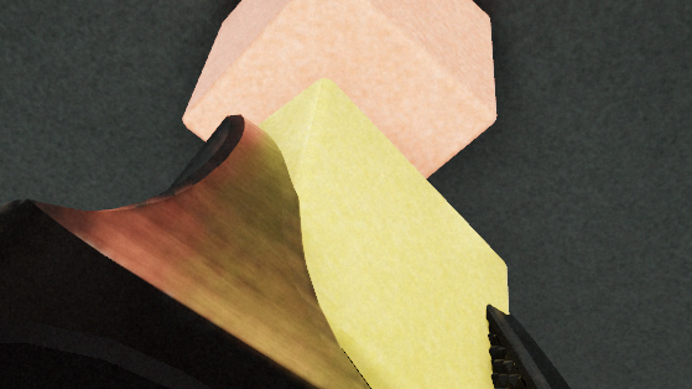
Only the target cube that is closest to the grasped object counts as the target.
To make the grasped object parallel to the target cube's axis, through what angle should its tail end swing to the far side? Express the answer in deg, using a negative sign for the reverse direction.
-1

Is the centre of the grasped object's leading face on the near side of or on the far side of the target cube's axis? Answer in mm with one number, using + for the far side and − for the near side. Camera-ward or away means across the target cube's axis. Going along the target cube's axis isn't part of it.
-0.3

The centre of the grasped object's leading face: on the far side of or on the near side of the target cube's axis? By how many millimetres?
near side, 0.3 mm

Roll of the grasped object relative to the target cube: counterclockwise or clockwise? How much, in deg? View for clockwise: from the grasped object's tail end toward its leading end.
clockwise, 7°
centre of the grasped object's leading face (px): [316, 240]
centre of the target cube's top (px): [334, 123]
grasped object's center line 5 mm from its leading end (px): [311, 266]
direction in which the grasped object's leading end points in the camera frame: [0.12, -0.64, 0.76]
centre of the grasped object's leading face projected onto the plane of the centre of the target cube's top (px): [339, 122]
